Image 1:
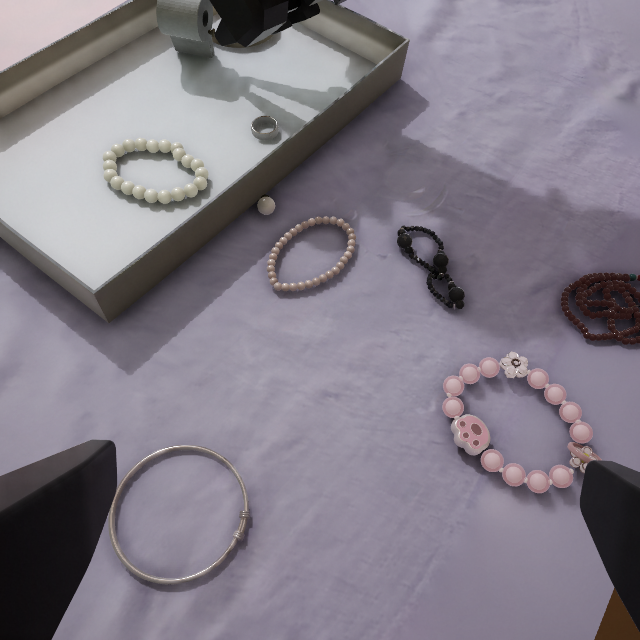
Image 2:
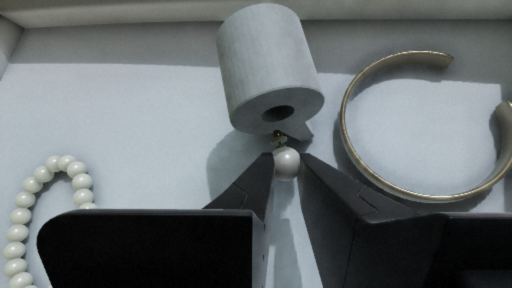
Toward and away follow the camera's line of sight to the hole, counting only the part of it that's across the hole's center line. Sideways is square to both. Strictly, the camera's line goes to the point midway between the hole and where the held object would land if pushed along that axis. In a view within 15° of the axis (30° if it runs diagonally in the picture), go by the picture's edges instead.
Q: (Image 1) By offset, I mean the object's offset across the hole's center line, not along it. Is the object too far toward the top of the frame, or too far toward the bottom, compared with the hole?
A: Too far toward the bottom

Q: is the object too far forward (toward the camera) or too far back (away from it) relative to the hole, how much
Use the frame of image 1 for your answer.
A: too far back, 2.5 mm

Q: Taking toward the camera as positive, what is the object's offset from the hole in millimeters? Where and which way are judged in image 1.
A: -2.5 mm
